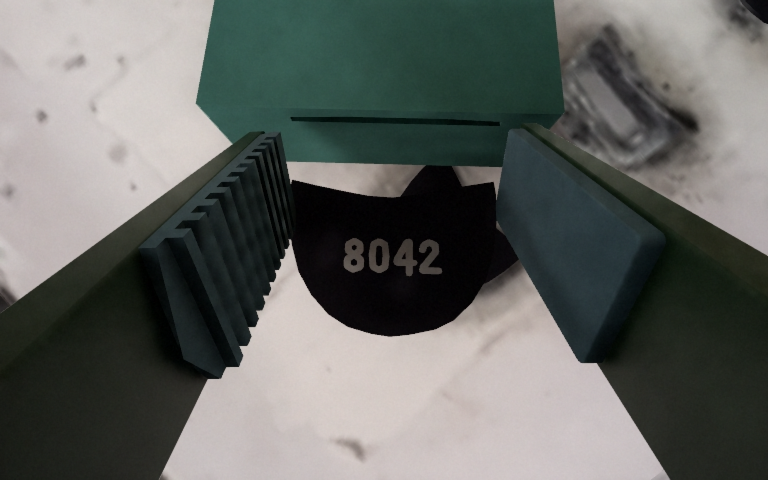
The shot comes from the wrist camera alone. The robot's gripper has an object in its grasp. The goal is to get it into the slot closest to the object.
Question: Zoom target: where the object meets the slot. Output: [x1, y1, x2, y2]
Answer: [180, 20, 620, 460]
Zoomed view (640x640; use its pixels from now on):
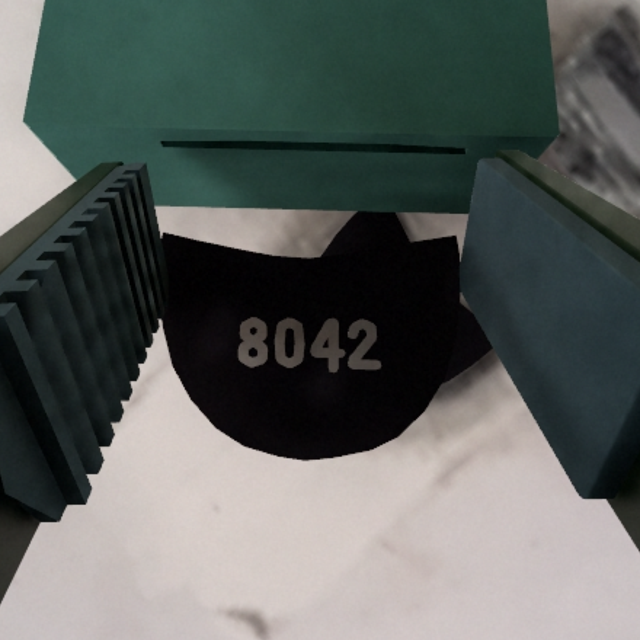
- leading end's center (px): [309, 232]
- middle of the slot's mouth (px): [313, 146]
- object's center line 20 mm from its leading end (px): [306, 343]
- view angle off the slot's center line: 57°
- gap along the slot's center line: 14 mm
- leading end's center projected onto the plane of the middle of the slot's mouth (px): [311, 160]
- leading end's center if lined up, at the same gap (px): [311, 222]

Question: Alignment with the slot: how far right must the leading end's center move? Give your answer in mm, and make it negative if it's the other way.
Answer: 0

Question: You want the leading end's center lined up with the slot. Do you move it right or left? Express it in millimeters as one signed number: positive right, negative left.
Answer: 0

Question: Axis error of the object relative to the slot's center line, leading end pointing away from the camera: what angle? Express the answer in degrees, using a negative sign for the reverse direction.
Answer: -9

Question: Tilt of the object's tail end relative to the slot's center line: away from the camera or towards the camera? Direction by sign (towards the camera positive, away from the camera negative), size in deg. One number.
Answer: -9

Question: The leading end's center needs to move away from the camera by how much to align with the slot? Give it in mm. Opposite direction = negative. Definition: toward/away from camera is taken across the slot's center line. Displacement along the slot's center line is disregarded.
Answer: -4
